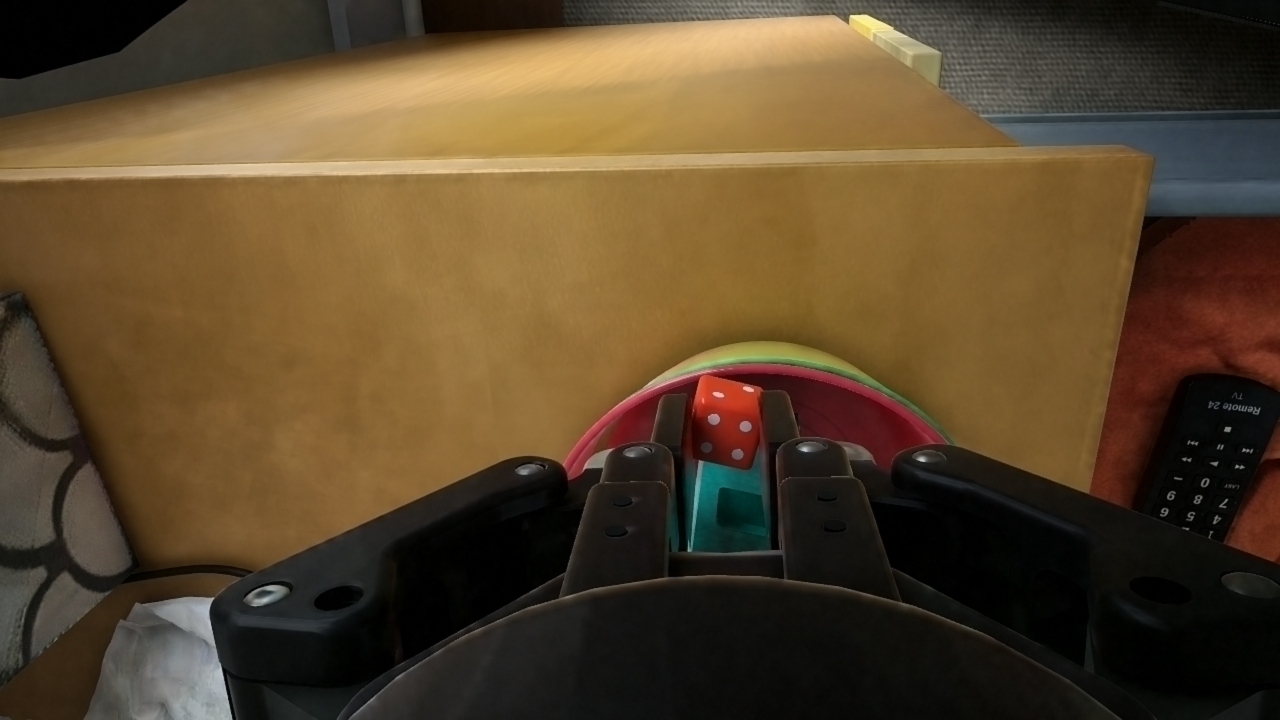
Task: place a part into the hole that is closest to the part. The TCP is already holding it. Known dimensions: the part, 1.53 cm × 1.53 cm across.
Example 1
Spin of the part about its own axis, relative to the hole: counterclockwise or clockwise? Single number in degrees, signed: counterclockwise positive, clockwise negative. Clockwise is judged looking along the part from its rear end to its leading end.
+3
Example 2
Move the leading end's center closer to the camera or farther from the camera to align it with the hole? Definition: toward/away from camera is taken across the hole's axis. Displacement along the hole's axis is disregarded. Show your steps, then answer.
Leading end at [717, 451], hole at [752, 512]
Gap along the axis ≈ 15.7 mm
Pushed straight in, it lands at [704, 507]
Its miss has a component of 7.6 px closer to the camera
Scale that way ≈ 2.31 px/mm
Offset = 7.6 / 2.31 = 3.3 mm
Final answer: Farther
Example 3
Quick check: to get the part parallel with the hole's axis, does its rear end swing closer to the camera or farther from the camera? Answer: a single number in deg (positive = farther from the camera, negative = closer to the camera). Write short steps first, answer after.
Leading end at [717, 451]
10 mm back along its center line: [728, 412]
If it were straight, that would be at [726, 413]
The difference has a component of 0.9 px farther from the camera
At about 1.99 px/mm, that's 0.9 / 1.99 = 0.5 mm
Its rear end leans asin(0.5 / 10) = 3° that way, so its leading end points closer to the camera
Final answer: -3
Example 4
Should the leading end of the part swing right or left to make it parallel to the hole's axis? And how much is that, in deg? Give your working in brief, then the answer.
Leading end at [717, 451]
10 mm back along its center line: [728, 412]
If it were straight, that would be at [726, 413]
The difference has a component of 1.4 px right
At about 4.47 px/mm, that's 1.4 / 4.47 = 0.3 mm
Its rear end leans asin(0.3 / 10) = 2° that way, so its leading end points left
Final answer: Right, 2 deg
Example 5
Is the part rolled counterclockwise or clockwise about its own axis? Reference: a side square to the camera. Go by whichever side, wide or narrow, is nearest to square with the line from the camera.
Counterclockwise
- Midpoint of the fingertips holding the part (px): [726, 435]
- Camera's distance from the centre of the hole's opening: 20.1 cm
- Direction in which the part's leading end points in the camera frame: [-0.20, 0.91, 0.37]
